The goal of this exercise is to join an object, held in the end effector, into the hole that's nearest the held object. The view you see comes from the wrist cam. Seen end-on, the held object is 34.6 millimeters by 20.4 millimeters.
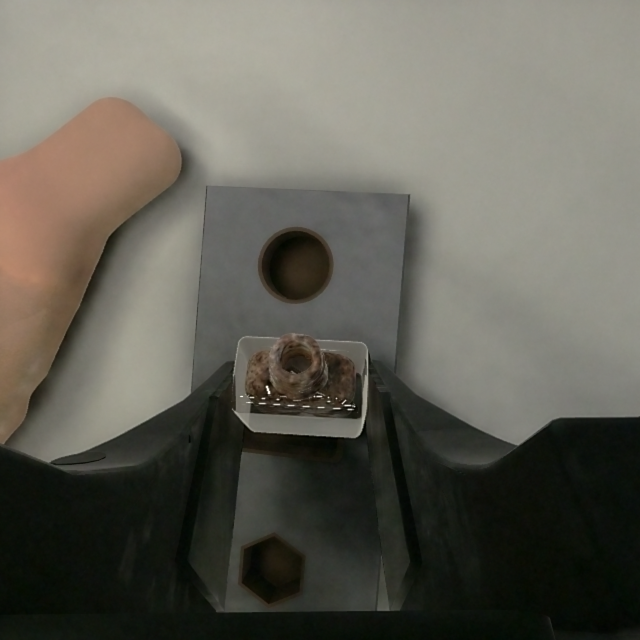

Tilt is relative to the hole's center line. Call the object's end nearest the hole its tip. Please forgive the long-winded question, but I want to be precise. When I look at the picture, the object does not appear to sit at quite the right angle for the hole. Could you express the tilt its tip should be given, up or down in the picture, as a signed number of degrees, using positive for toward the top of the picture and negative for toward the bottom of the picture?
+23°

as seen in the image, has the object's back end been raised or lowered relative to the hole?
it's been raised.

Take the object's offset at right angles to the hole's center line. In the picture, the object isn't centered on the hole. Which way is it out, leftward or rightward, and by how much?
Rightward, 9 mm

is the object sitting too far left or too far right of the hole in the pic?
too far right

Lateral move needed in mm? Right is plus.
-9 mm

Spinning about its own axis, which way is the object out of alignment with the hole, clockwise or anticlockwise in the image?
It's out anticlockwise.

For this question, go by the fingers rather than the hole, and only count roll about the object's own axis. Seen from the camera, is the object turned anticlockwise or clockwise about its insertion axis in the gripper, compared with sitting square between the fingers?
Clockwise

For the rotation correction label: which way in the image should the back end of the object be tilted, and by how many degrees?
Left, 6°

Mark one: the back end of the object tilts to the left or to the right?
right

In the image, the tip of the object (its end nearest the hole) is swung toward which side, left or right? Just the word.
left

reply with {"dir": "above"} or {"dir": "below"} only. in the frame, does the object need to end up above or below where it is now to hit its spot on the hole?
{"dir": "below"}

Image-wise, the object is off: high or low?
High
